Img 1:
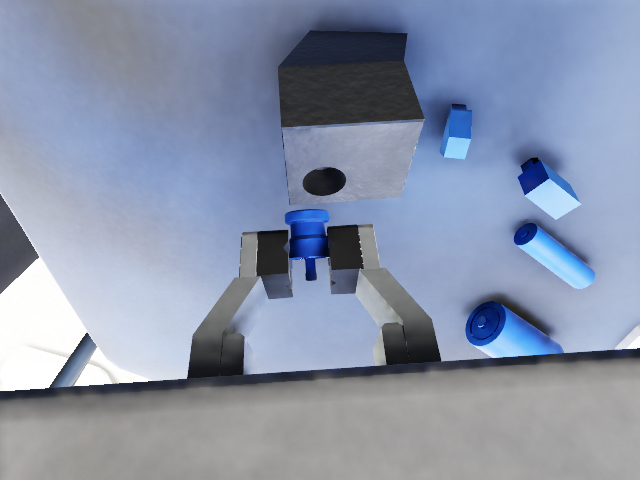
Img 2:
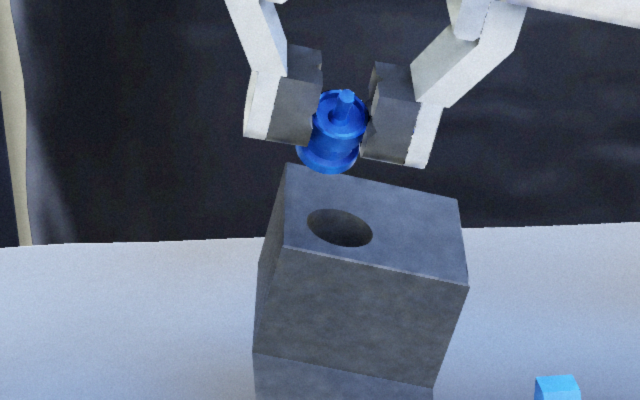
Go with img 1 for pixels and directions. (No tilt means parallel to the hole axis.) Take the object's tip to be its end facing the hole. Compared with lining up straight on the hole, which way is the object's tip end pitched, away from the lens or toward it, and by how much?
Toward the lens, 27°

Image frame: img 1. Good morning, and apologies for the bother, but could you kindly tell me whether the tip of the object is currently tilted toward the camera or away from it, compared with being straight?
Toward

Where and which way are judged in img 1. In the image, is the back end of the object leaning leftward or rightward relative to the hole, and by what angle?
Leftward, 3°

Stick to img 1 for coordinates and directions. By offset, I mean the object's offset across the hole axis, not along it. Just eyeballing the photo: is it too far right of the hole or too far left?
It's too far left.

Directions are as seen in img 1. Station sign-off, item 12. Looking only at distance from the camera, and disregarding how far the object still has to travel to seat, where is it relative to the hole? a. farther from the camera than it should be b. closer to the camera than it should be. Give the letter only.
b
